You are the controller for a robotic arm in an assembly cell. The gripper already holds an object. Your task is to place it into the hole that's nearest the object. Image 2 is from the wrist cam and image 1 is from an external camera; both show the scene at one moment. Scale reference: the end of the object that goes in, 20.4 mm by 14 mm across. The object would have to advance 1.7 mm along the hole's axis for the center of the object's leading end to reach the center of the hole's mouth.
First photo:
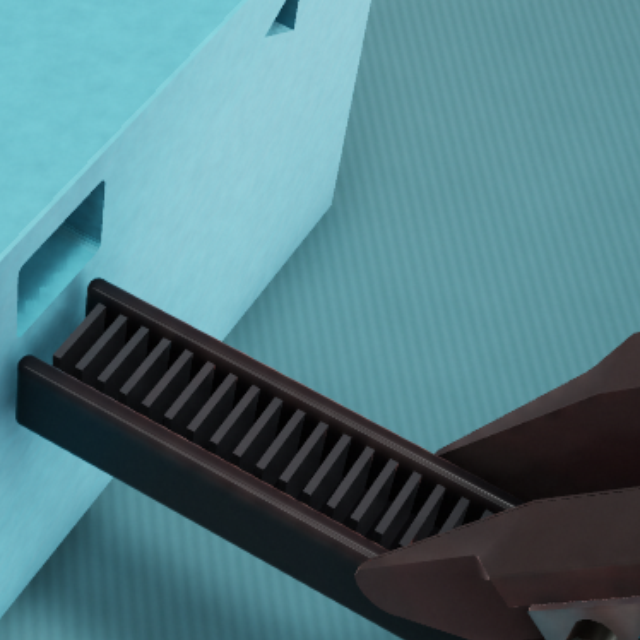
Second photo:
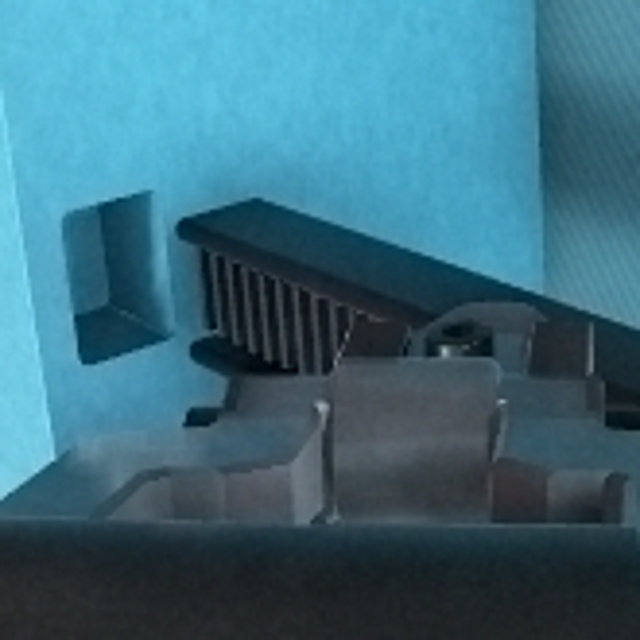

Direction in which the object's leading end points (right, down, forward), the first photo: [-0.86, -0.44, 0.27]
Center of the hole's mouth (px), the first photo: [61, 258]
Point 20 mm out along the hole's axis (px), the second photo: [201, 316]
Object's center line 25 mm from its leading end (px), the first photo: [204, 429]
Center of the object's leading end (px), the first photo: [53, 347]
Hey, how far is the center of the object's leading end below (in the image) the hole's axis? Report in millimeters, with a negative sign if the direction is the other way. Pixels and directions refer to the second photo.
-5.5
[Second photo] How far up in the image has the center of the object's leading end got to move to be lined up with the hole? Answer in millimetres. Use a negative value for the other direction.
-5.5
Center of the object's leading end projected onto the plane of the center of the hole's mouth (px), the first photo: [43, 341]
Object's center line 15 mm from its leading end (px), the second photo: [287, 305]
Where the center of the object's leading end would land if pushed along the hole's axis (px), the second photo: [215, 275]
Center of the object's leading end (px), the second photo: [222, 278]
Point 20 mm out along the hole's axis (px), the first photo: [185, 322]
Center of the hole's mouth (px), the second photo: [119, 278]
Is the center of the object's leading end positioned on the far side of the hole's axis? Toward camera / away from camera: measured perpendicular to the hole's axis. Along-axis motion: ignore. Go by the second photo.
Yes
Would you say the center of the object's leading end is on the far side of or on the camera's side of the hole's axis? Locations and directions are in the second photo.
Far side
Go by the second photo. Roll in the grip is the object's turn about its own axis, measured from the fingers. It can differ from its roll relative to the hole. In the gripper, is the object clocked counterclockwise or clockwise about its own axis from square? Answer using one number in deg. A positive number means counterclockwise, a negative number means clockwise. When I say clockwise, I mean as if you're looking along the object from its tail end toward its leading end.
1
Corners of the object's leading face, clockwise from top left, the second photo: [170, 218], [258, 193], [270, 334], [185, 362]
